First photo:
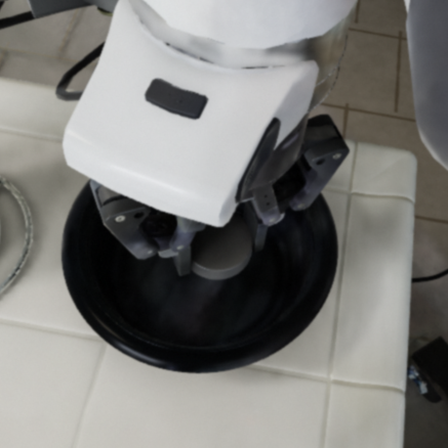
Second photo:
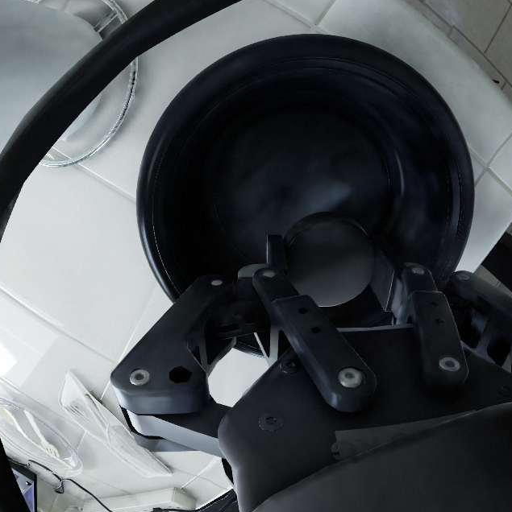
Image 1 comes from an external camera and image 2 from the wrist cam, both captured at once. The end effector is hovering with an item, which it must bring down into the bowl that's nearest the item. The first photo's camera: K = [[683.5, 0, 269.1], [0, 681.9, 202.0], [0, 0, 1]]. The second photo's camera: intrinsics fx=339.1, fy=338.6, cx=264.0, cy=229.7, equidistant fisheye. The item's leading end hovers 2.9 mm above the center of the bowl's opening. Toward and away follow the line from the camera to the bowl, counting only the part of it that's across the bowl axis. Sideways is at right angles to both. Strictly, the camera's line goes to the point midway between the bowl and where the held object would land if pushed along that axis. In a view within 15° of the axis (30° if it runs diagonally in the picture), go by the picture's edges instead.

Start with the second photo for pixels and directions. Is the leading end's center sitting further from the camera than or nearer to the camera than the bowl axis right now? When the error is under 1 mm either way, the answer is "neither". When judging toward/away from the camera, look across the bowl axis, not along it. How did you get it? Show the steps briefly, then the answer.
The second photo: leading end at [325, 254], bowl at [315, 225]
The first photo: leading end at [216, 248], bowl at [201, 234]
Let g be the gap along the axis, d the offset away from the second photo's camera, and s the offset to the right in the second photo
s ≈ -0.9 mm
In the second photo it looks 15.2 mm out along the axis: 0.38 g + 0.92 d + 0.01 s = 15.2
In the first photo it looks -8.8 mm out along the axis: 0.48 g - 0.63 d + 0.61 s = -8.8
Solving: g = 2.9 mm, d = 15.3 mm
Answer: Further
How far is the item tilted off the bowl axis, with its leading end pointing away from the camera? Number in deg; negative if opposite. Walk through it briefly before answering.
Leading end at [325, 254]
10 mm back along its center line: [328, 264]
If it were straight, that would be at [328, 264]
The difference has a component of 0.0 px further from the camera
At about 1.86 px/mm, that's 0.0 / 1.86 = 0.0 mm
Its rear end leans asin(0.0 / 10) = 0° that way
Answer: 0
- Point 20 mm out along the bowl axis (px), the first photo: [201, 219]
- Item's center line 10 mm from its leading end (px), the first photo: [217, 240]
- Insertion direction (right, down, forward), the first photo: [-0.09, 0.52, 0.85]
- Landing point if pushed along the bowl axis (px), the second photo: [324, 252]
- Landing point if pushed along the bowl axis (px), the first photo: [216, 250]
